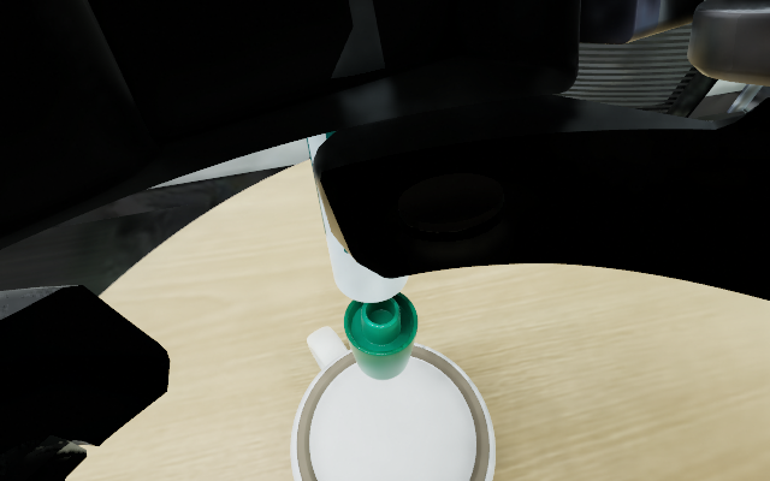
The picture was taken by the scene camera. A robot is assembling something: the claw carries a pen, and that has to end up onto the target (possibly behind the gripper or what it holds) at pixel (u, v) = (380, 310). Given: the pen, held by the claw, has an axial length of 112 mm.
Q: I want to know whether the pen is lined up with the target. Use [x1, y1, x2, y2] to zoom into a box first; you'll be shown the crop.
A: [300, 210, 440, 350]
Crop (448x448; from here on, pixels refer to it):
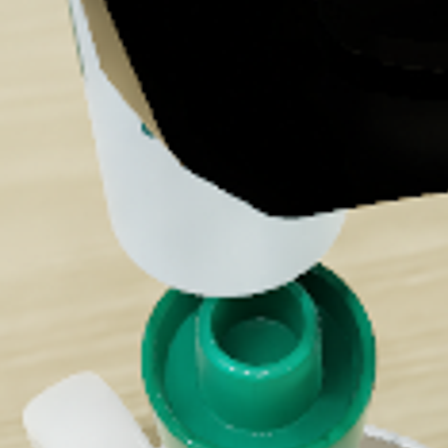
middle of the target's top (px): [257, 321]
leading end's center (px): [229, 197]
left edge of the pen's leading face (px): [109, 205]
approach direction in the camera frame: [0.01, 0.59, 0.81]
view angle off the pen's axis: 36°
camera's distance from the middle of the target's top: 10.6 cm
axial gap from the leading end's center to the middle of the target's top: 5 mm
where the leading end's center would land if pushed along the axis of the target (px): [231, 231]
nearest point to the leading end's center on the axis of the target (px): [256, 288]
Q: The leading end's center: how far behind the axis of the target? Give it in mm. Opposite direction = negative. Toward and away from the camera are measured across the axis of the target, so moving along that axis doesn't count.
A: 8
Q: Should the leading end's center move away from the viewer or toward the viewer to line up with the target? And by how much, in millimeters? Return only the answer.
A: toward, 8 mm
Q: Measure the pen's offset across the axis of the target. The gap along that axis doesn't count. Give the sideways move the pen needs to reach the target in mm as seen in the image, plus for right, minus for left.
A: +2 mm
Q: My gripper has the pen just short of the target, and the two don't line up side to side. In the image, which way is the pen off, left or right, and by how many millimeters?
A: Left, 2 mm
